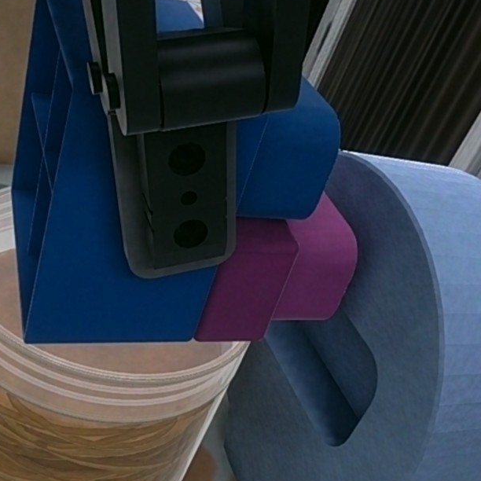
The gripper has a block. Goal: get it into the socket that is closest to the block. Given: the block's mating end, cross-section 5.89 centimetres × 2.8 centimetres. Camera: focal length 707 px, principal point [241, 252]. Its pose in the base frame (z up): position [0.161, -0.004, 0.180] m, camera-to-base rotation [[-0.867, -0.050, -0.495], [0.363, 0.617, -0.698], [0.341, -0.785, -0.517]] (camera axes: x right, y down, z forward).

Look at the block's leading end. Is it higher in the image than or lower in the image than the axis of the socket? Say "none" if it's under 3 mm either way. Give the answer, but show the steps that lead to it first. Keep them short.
Leading end at [301, 224], socket at [306, 333]
Gap along the axis ≈ 5.0 mm
Pushed straight in, it lands at [316, 225]
Its miss has a component of 108.2 px up in the image
Scale that way ≈ 3.52 px/mm
Offset = 108.2 / 3.52 = 30.7 mm
So: Higher

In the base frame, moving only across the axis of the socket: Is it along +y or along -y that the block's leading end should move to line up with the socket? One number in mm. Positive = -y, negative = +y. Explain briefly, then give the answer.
Move down in the image ≈ 30.8 mm, along [0.00, 0.63, -0.78]
Move farther from the camera ≈ 3.3 mm, along [0.00, -0.78, -0.63]
y: 30.8 × 0.63 + 3.3 × -0.78 = 16.8 mm
So: -16.8

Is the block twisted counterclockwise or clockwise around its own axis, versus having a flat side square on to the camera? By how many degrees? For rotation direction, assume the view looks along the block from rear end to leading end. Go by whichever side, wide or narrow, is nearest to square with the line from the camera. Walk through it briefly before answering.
Across its leading end, its midline runs from [285, 263] to [319, 182]
Square to the camera, that would run from [298, 274] to [305, 174]
So it's rolled about 33° clockwise
So: Clockwise, 33°

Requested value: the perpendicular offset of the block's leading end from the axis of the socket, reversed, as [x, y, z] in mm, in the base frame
[0.0, 16.7, -26.0]

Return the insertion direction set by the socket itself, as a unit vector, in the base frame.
[-1.00, 0.00, 0.00]

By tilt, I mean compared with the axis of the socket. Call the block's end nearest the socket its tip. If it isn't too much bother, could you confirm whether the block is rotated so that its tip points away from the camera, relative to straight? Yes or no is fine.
No

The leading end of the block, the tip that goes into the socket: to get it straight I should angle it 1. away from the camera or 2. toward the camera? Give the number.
1

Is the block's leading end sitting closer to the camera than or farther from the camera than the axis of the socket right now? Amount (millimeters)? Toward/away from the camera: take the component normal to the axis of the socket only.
Closer, 3.3 mm

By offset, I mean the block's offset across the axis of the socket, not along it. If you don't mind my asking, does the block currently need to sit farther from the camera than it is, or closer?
farther
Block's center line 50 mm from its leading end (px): [128, 212]
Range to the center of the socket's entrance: 20.4 cm
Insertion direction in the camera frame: [0.87, 0.05, 0.50]
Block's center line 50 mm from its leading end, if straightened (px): [133, 210]
